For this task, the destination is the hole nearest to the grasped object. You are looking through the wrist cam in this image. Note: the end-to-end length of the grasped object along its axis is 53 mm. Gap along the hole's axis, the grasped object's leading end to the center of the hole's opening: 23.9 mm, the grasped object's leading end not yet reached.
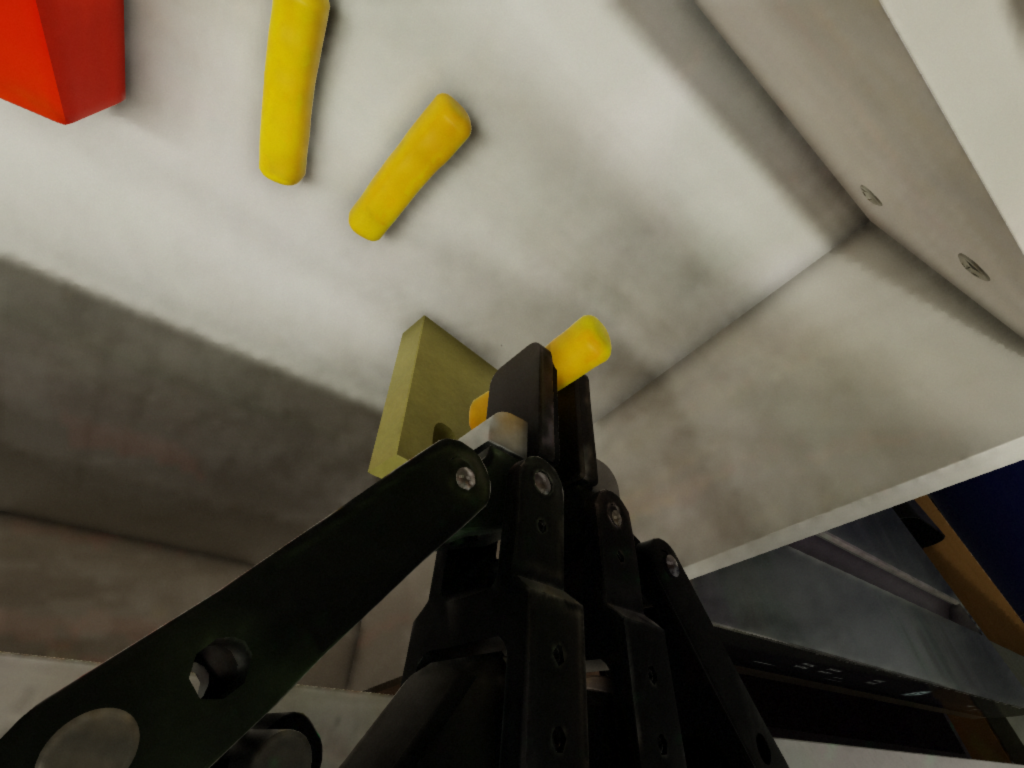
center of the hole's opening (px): (444, 443)
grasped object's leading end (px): (476, 423)
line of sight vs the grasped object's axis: 49°
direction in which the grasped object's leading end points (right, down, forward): [-0.67, 0.50, 0.55]
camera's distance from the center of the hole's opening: 16.4 cm
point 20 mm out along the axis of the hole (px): (482, 420)
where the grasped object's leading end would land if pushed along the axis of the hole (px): (429, 451)
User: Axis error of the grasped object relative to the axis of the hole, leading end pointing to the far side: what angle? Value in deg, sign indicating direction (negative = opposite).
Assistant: 5
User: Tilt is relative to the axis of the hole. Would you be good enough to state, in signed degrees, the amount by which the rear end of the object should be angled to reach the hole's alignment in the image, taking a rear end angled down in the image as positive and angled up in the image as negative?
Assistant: +3°
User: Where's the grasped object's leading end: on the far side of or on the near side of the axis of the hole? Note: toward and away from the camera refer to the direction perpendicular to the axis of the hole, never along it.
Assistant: near side
